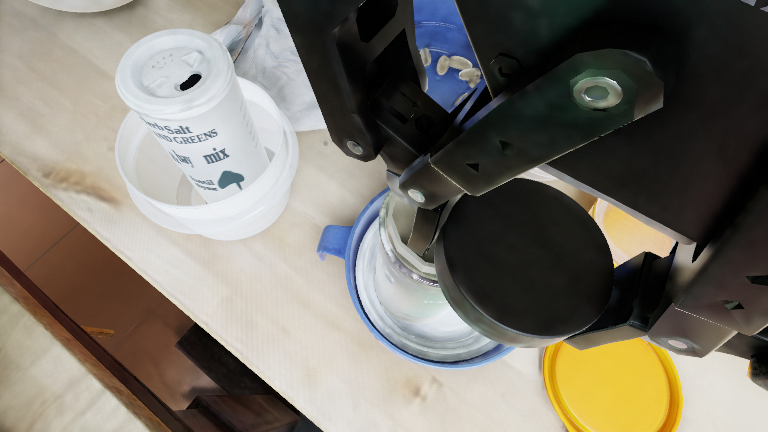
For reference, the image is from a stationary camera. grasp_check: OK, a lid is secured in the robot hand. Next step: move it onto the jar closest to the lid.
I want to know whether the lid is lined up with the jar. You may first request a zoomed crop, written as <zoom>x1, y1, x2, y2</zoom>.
<zoom>358, 22, 768, 432</zoom>
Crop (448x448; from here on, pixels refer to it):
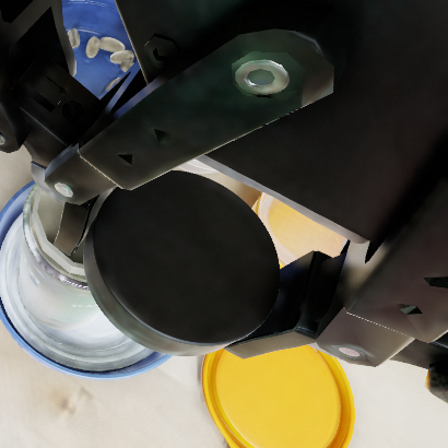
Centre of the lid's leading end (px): (169, 265)
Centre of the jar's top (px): (99, 208)
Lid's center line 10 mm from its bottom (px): (183, 251)
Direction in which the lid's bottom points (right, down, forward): [-0.09, 0.47, 0.88]

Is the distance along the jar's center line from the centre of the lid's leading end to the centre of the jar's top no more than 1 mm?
No
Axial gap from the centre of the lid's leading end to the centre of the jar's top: 12.4 mm
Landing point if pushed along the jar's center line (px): (156, 277)

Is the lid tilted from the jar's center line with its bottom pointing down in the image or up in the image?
Down

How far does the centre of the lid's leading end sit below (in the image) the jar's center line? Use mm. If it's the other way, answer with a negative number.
23.0

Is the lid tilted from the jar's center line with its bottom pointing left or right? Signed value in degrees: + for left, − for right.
3

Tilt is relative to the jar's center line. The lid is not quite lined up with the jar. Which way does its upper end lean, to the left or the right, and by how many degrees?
To the right, 3°
